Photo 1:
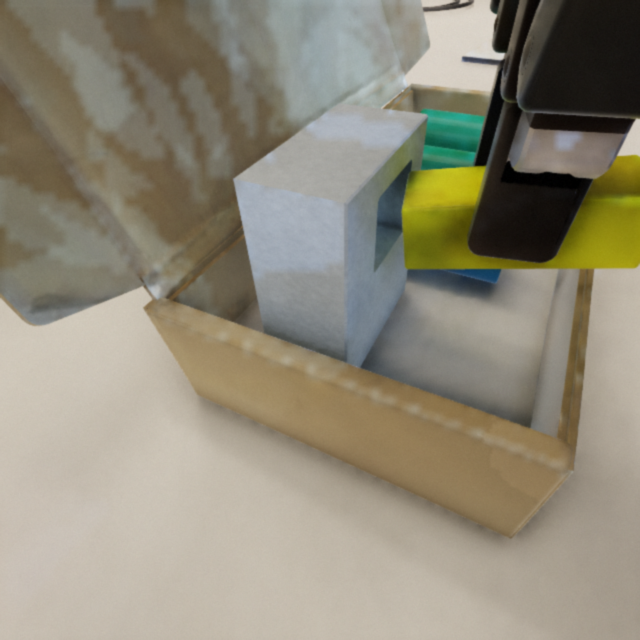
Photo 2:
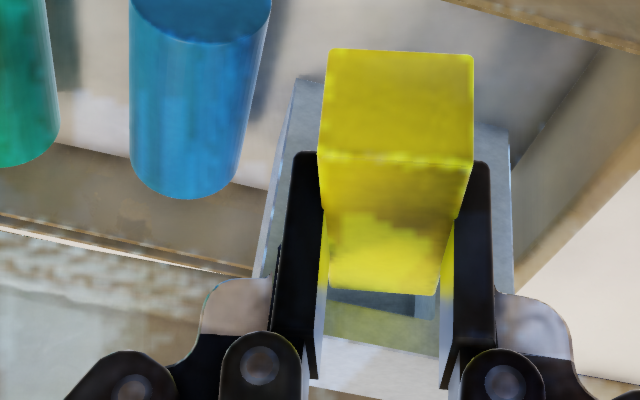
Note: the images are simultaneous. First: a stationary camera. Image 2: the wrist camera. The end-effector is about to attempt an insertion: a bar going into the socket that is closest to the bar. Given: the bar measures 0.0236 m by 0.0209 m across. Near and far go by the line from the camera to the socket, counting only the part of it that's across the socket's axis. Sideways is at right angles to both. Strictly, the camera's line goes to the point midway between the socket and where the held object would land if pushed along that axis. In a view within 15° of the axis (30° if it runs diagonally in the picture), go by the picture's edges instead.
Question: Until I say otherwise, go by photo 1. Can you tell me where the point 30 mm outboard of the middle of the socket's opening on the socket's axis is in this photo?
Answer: (493, 238)

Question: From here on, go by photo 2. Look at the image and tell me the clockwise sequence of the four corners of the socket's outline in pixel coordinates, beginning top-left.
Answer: (326, 201), (437, 226), (434, 321), (313, 296)

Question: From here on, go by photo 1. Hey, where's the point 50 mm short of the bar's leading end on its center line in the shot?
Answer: (594, 212)

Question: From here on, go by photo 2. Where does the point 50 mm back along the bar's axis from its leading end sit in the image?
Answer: (394, 136)

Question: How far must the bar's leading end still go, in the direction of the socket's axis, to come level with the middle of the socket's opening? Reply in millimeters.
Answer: 4 mm

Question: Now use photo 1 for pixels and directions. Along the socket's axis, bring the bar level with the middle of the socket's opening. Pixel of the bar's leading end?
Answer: (392, 217)

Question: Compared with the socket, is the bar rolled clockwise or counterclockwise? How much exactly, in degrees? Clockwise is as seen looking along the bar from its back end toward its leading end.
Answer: counterclockwise, 1.9 deg

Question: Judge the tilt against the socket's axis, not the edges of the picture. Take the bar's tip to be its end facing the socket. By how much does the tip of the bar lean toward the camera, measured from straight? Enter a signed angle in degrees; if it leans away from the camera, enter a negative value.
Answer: 7.7°

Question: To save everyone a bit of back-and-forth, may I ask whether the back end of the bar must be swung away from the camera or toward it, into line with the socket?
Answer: Toward

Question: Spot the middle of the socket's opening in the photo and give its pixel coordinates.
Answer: (393, 216)

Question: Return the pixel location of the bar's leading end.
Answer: (406, 220)

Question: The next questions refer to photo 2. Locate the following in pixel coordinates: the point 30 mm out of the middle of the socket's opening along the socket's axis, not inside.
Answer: (421, 190)

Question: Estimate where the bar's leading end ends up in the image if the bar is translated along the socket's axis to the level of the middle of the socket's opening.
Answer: (378, 258)

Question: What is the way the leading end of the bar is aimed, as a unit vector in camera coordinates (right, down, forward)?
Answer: [0.04, 0.44, 0.90]

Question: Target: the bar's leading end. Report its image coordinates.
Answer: (384, 250)

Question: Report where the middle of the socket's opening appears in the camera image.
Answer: (378, 259)

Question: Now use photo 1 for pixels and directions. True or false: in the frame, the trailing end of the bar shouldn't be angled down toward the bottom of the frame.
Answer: False

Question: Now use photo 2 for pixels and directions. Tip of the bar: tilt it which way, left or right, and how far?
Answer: 9.6° to the left

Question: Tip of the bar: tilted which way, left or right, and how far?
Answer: 9.6° to the right

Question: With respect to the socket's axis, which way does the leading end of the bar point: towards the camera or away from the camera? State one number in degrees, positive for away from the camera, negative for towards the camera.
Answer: 13.2

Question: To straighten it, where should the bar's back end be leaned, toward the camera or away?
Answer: It should be leaned away from the camera.
